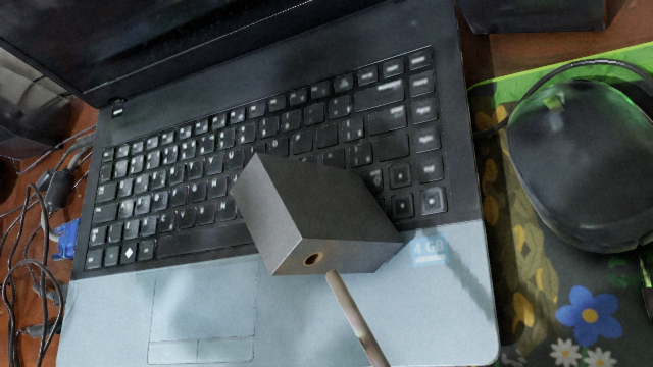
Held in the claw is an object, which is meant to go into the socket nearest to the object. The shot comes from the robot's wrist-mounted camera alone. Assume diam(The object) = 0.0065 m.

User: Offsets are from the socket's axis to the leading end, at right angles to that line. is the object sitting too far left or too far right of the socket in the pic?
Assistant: too far right

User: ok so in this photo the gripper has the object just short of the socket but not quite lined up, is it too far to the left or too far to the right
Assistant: too far to the right

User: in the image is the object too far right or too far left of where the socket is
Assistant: too far right

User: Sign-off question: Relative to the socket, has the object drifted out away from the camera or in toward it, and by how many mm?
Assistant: In toward the camera, 2.0 mm

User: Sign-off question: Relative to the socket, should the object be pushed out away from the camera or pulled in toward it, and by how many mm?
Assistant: Out away from the camera, 2.0 mm

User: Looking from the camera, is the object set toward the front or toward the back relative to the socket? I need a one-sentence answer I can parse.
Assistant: It is set toward the front.
